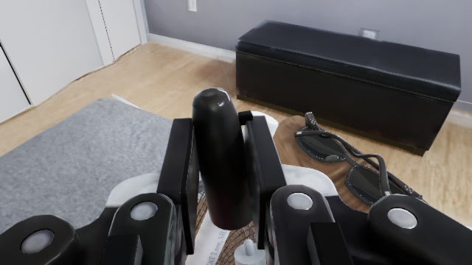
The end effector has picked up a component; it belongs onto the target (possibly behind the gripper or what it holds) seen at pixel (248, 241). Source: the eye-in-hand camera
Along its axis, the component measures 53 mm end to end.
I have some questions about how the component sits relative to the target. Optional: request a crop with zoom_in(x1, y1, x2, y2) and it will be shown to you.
zoom_in(160, 115, 310, 265)
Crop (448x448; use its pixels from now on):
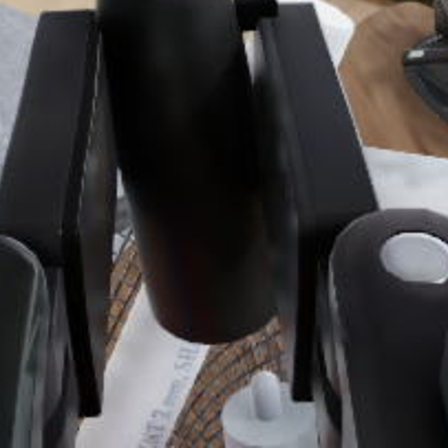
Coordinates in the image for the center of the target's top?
(264, 378)
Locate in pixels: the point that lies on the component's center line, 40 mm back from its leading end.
(169, 36)
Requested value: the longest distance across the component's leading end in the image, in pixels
141 px
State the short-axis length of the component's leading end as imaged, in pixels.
106 px
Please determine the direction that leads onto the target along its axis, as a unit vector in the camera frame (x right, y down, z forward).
[0.04, 0.79, 0.62]
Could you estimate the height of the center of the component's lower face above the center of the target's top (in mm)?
23.5 mm
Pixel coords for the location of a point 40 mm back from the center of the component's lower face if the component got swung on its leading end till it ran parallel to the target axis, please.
(199, 51)
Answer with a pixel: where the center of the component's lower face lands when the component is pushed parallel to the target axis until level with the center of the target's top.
(225, 387)
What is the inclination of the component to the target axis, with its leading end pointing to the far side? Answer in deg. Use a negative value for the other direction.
-5
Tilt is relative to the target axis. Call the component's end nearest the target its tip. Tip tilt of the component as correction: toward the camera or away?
As correction, the tip should be tilted 5° away from the camera.
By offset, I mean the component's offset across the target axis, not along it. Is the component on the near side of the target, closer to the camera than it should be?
Yes
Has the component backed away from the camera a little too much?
No
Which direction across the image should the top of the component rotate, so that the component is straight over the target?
Right
